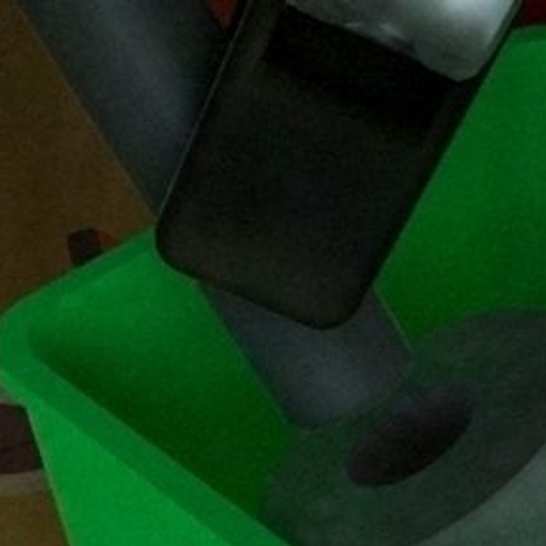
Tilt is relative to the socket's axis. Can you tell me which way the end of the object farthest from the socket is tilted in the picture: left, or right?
Right

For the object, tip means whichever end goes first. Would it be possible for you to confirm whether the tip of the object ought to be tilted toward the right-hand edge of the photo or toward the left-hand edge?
It ought to be tilted toward the right-hand edge.

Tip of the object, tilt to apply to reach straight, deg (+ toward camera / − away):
-5°

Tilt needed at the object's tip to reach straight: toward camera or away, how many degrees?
Away, 5°

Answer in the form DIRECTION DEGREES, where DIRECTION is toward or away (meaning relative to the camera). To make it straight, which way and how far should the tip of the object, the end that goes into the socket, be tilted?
away 5

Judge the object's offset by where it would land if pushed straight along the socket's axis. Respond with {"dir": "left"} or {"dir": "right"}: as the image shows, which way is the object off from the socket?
{"dir": "left"}

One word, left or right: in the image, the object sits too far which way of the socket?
left
